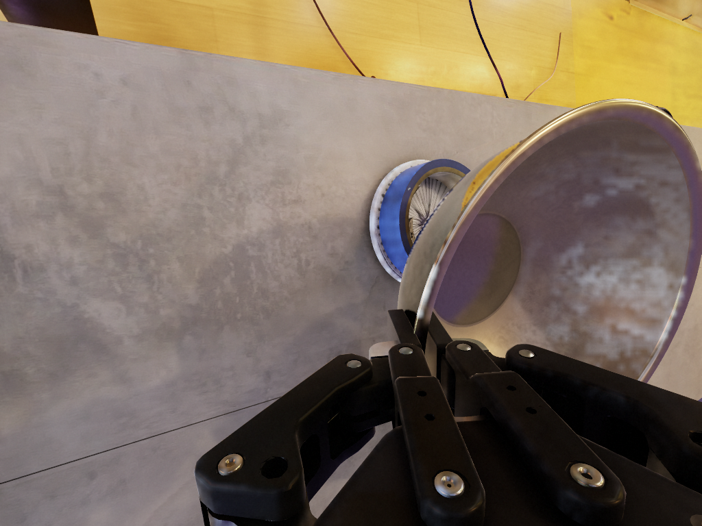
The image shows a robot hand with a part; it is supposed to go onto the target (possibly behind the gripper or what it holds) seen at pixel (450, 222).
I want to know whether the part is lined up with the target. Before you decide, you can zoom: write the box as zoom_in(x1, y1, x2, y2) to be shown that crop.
zoom_in(290, 80, 690, 480)
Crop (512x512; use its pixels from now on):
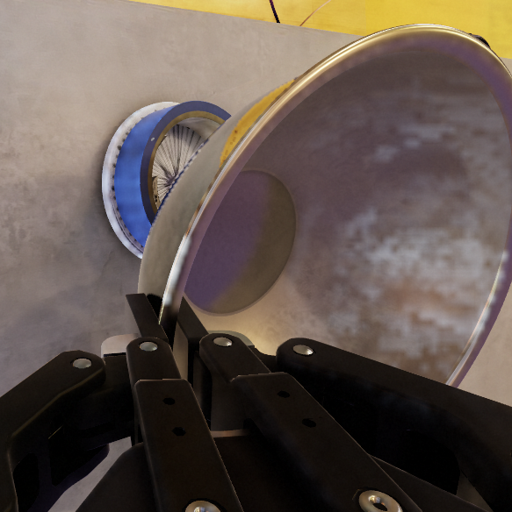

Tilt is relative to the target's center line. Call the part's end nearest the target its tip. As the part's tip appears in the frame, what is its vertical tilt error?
Tip tilted up

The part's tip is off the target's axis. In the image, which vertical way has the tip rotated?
Up

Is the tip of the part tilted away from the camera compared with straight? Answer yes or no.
yes

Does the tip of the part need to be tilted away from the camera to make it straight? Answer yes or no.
no

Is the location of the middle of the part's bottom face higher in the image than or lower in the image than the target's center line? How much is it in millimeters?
35 mm lower

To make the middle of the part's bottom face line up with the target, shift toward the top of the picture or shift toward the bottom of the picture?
up

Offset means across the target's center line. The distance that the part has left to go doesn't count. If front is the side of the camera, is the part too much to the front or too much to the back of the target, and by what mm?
Too much to the front, 4 mm.

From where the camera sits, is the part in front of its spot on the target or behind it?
in front
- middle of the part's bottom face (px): (238, 244)
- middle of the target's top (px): (205, 181)
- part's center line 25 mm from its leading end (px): (274, 259)
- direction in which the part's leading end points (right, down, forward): [-0.40, -0.28, 0.87]
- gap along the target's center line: 29 mm
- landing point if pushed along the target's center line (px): (199, 241)
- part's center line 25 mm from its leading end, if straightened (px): (279, 246)
